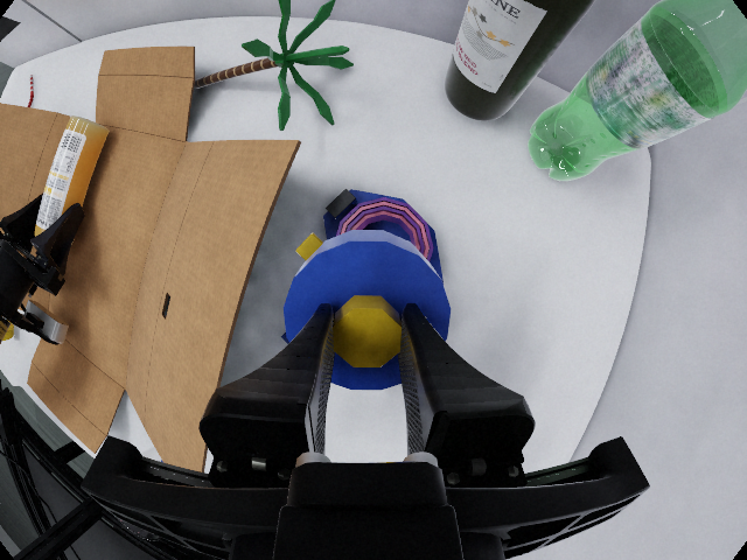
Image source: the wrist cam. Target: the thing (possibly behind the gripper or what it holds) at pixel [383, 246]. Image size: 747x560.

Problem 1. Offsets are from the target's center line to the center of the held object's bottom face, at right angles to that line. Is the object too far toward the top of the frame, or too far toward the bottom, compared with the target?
Too far toward the bottom

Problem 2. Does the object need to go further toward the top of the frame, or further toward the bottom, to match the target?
Further toward the top

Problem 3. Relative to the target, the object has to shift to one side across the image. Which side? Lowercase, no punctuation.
right

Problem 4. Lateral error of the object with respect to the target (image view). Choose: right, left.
Left

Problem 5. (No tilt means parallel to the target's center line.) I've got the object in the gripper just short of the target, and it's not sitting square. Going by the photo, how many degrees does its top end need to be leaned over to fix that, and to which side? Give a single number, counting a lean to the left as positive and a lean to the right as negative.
3°

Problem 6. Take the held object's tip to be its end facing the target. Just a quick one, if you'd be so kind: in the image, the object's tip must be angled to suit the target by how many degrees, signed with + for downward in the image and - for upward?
+17°

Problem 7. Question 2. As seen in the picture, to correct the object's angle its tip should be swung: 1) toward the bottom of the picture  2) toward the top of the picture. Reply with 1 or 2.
1
